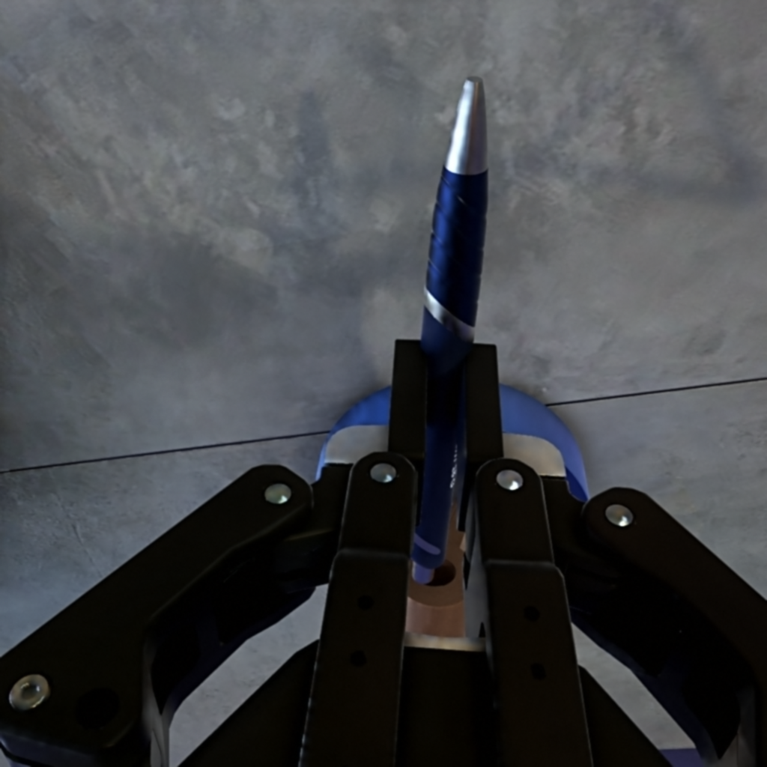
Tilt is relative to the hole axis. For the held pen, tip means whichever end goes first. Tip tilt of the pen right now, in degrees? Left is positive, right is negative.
-2°
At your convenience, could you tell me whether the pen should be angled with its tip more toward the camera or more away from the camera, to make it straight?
Toward
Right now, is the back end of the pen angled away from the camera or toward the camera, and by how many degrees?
Toward the camera, 5 degrees
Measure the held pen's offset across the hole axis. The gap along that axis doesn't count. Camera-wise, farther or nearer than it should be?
Nearer
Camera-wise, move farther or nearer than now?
Farther
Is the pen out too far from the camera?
No
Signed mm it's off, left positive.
3 mm
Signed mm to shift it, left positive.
-3 mm
